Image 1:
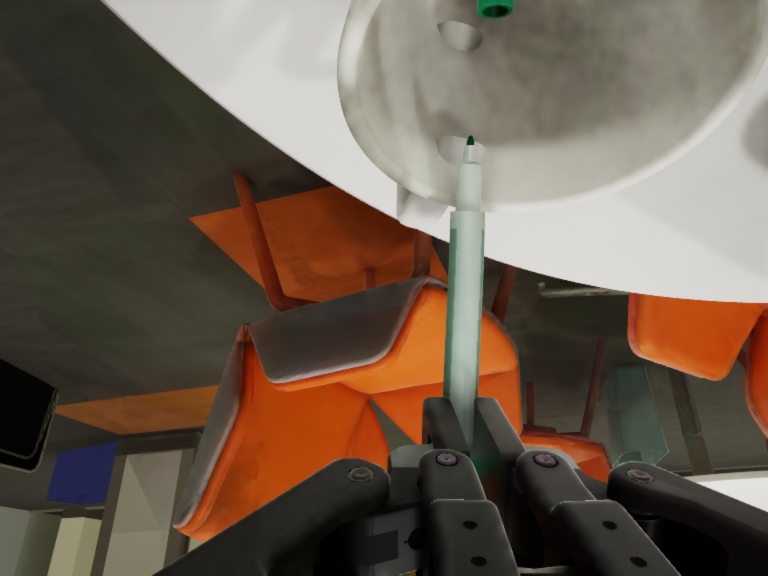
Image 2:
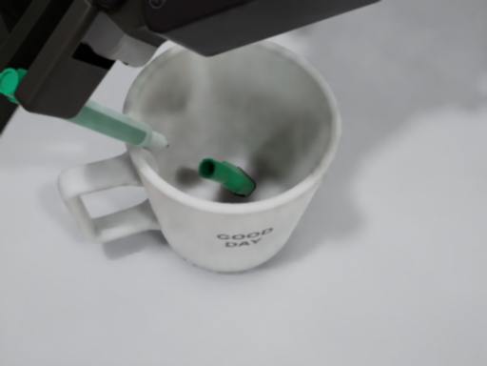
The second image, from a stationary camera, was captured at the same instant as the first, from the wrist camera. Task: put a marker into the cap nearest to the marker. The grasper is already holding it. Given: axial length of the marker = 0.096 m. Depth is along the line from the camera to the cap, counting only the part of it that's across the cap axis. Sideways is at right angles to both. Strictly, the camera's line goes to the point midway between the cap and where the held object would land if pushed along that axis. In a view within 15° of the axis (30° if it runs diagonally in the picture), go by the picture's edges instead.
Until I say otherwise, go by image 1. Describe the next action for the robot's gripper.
Move the marker 5.7 mm right and 1.7 mm away from the camera. Then slide it straight in.
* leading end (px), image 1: [470, 135]
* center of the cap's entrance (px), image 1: [495, 11]
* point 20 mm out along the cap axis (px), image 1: [492, 84]
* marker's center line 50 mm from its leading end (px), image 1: [463, 311]
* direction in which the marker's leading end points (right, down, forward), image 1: [0.03, -1.00, -0.07]
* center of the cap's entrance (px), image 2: [207, 168]
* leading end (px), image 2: [167, 145]
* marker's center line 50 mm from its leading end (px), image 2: [100, 119]
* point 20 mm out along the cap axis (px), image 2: [189, 161]
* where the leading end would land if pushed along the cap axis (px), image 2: [200, 159]
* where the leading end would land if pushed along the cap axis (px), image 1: [474, 10]
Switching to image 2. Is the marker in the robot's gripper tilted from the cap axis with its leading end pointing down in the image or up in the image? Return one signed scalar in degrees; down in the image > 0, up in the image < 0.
-0.4
